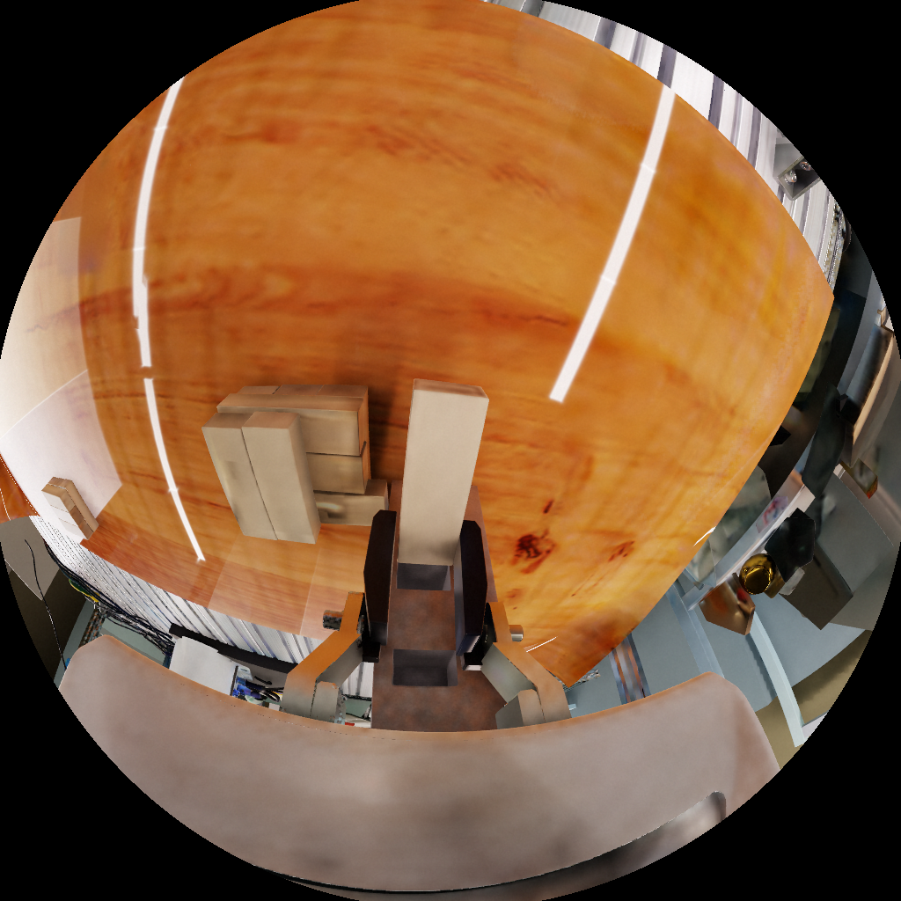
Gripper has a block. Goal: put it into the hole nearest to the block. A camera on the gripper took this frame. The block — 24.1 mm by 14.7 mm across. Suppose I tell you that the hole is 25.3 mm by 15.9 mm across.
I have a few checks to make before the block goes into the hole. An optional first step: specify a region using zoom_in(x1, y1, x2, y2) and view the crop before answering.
zoom_in(250, 340, 570, 660)
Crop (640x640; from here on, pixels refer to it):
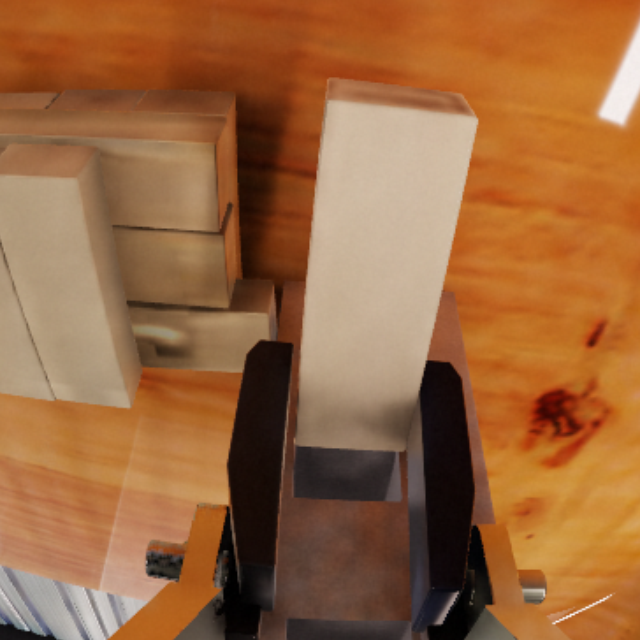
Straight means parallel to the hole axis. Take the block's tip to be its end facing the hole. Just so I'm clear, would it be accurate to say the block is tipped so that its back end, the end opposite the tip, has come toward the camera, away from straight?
No
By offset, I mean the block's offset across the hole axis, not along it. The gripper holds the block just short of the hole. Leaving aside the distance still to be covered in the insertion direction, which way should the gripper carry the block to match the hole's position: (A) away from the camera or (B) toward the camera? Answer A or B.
B
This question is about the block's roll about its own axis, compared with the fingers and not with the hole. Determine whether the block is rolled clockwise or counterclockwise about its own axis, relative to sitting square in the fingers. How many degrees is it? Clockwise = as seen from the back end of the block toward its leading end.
1 deg counterclockwise
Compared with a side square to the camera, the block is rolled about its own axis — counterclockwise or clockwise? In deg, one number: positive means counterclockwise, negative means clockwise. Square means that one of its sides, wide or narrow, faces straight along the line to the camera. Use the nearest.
7
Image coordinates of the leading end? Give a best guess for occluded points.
(349, 426)
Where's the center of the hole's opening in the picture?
(346, 471)
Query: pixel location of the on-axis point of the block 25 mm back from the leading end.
(362, 339)
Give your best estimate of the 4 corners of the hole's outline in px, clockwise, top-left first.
(294, 441), (398, 446), (402, 501), (291, 497)
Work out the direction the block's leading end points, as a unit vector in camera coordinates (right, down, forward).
[-0.15, 0.88, 0.44]
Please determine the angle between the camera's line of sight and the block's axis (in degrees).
45
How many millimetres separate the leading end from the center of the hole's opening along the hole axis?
13.6 mm
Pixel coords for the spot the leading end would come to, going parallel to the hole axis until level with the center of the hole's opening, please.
(345, 459)
